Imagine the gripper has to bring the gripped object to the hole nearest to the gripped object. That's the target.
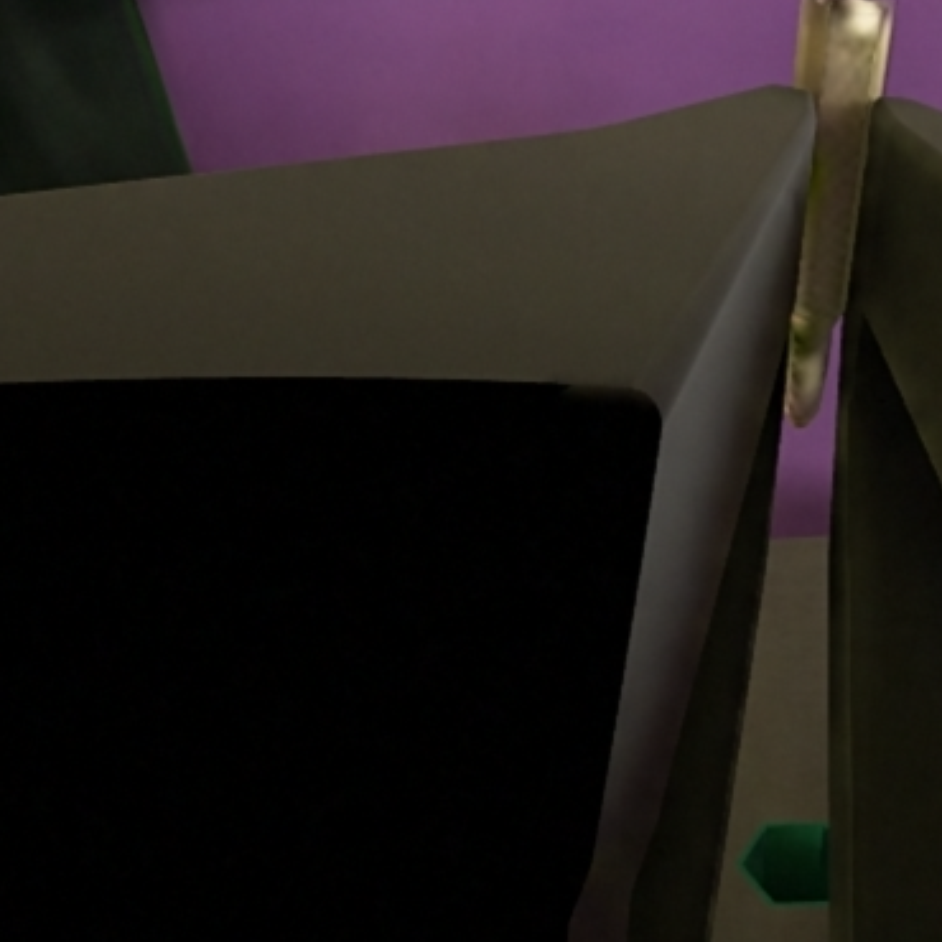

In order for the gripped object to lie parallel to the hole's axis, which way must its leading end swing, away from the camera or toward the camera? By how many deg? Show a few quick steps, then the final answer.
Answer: If it were straight, the gripped object would be seen about 64° from end-on
It's seen about 51° from end-on
Its back end leans 64 - 51 = 13° toward the camera, so its leading end points away from the camera
Final answer: toward, 13 deg
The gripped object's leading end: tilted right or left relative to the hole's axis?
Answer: left
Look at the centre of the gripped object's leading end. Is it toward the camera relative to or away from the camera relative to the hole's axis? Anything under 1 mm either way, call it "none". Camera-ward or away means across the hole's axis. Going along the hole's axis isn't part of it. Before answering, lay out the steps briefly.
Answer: Leading end at (799, 422), hole at (799, 862)
Gap along the axis ≈ 31.9 mm
Pushed straight in, it lands at (763, 829)
Its miss has a component of 30.1 px away from the camera
Scale that way ≈ 10.41 px/mm
Offset = 30.1 / 10.41 = 2.9 mm
Final answer: away
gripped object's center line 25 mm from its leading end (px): (842, 62)
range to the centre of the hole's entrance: 10.6 cm
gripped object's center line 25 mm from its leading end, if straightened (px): (833, 30)
